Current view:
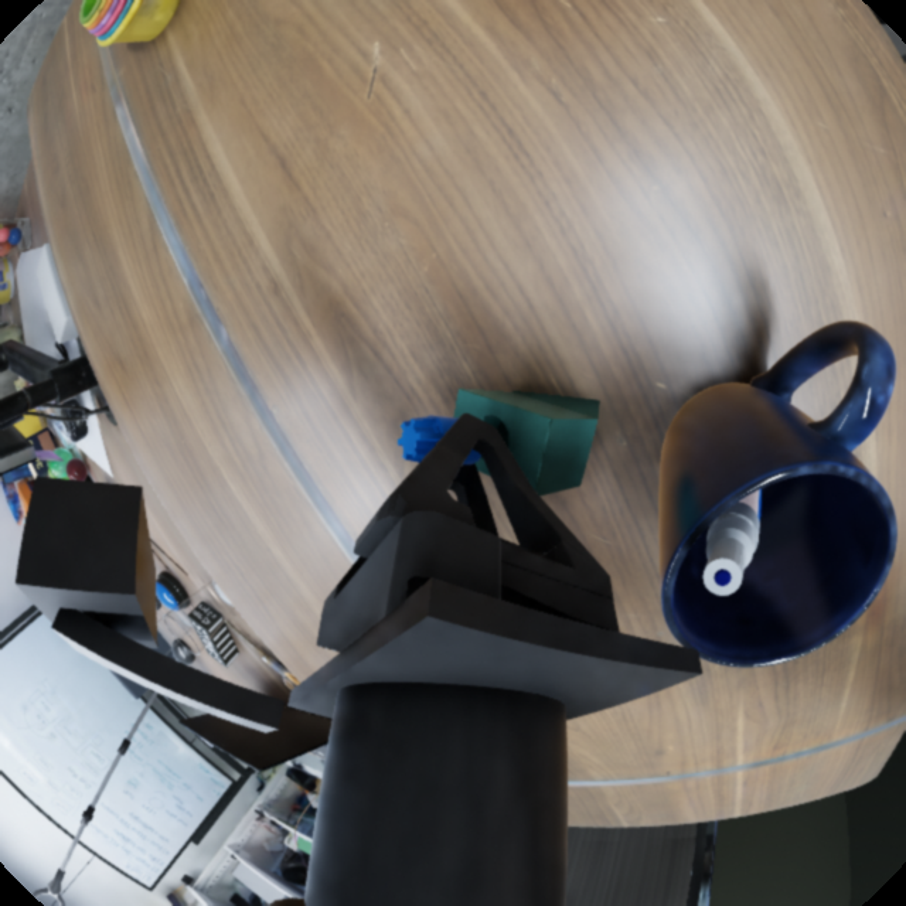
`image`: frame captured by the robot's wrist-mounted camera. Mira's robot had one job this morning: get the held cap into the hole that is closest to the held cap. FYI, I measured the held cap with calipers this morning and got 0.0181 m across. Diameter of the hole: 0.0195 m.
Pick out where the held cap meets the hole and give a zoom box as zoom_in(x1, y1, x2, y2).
zoom_in(370, 370, 530, 530)
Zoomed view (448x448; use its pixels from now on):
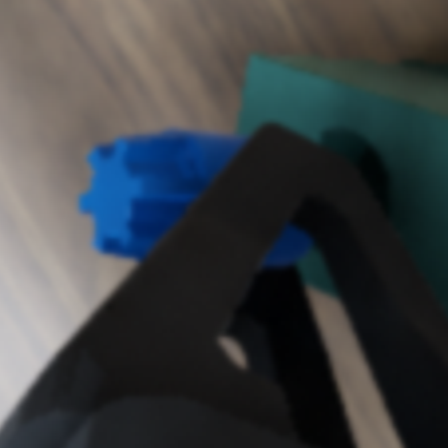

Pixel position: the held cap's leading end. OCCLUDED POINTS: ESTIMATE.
(282, 203)

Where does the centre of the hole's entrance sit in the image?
(338, 193)

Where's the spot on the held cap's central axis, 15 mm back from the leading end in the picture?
(196, 199)

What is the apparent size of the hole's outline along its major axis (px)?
131 px

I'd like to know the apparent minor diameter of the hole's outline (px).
98 px

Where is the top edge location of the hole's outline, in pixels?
(334, 127)

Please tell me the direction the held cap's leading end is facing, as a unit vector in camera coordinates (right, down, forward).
[0.79, 0.02, 0.61]

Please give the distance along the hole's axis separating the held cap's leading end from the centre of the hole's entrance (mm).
12 mm

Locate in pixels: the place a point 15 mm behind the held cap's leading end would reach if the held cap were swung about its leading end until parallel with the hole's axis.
(203, 207)

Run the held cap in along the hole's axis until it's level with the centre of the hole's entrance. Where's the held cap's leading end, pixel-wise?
(340, 199)

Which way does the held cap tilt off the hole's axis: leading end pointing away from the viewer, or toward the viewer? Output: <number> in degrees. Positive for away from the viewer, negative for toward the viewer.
-5

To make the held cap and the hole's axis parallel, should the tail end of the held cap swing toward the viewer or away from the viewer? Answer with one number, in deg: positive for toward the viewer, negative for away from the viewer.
5

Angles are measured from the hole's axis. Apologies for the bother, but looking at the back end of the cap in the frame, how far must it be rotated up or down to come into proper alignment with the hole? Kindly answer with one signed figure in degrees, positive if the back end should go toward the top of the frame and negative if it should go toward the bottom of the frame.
-5°

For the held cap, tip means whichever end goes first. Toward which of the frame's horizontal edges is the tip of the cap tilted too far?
Toward the bottom edge

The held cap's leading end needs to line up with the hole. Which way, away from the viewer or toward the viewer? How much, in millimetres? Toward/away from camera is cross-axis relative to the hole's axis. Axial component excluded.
0 mm
